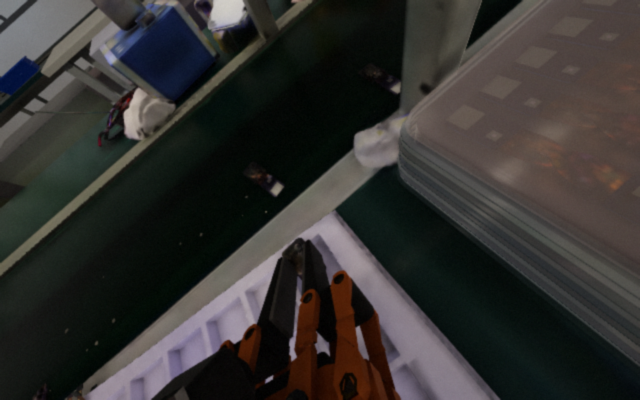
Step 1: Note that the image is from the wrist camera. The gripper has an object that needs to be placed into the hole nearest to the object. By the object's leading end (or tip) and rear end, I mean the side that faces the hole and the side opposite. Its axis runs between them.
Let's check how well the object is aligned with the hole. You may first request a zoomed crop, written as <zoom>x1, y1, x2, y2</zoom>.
<zoom>220, 180, 370, 330</zoom>
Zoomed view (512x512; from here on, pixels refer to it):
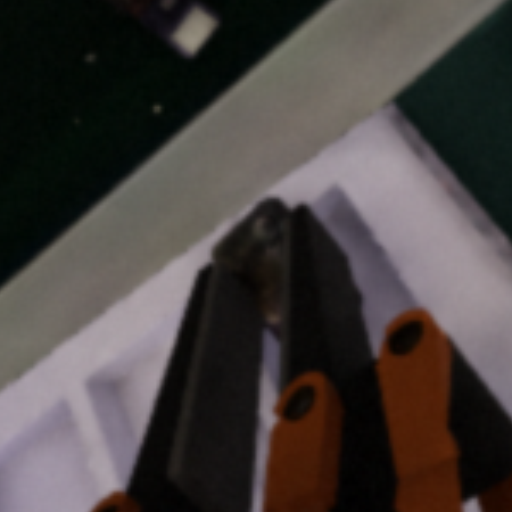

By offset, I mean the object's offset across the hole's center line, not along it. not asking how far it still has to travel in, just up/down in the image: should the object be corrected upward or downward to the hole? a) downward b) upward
a

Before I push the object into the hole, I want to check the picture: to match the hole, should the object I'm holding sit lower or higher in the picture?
lower

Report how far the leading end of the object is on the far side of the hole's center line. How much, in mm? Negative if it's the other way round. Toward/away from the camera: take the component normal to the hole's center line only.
7

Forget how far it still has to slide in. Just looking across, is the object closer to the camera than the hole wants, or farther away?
farther away

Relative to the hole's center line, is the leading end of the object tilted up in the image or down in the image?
up

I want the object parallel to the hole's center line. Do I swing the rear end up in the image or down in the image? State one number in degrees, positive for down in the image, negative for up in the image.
-17

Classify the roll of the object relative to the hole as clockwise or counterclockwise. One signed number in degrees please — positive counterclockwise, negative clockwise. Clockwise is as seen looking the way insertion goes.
4

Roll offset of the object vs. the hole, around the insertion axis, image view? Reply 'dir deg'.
ccw 4

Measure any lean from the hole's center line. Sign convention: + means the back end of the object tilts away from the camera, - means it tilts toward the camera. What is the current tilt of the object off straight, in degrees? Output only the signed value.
-13

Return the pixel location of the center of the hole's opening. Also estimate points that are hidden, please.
(323, 307)

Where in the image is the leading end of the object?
(286, 276)

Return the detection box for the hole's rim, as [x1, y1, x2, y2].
[217, 181, 447, 452]

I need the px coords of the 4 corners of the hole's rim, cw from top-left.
(217, 275), (337, 181), (447, 345), (306, 452)

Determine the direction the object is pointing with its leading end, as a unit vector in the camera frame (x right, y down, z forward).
[0.16, 0.06, 0.99]

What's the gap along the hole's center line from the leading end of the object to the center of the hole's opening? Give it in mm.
Hard to tell from this far: probably 1 to 22 mm. A closer look would help.

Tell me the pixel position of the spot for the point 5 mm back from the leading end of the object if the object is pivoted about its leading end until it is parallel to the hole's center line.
(278, 274)

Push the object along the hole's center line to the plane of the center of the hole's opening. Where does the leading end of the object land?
(304, 280)
